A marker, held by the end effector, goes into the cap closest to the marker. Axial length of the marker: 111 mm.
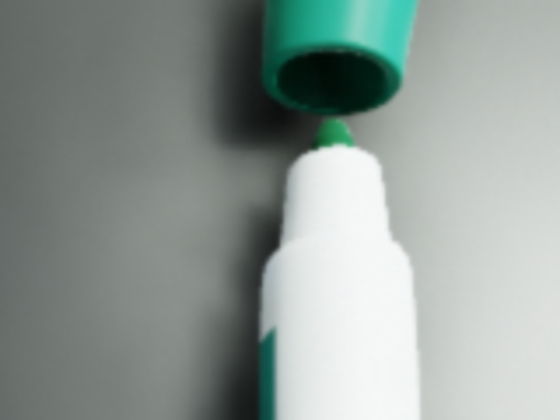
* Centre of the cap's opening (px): (331, 82)
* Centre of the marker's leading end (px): (332, 125)
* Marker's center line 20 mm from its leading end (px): (335, 264)
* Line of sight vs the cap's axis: 58.7 deg
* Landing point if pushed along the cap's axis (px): (335, 105)
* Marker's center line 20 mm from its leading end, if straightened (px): (309, 276)
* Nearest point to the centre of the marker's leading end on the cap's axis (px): (327, 103)
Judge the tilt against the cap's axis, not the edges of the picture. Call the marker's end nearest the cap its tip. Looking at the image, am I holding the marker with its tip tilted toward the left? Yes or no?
Yes
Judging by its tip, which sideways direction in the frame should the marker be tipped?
Right
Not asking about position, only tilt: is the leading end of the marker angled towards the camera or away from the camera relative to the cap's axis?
Away
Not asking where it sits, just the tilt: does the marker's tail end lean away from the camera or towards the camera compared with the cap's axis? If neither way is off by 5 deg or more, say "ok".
Towards
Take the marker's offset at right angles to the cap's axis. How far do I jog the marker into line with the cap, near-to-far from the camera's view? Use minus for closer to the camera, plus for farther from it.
-5 mm
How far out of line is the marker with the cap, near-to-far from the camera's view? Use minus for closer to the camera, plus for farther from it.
+5 mm
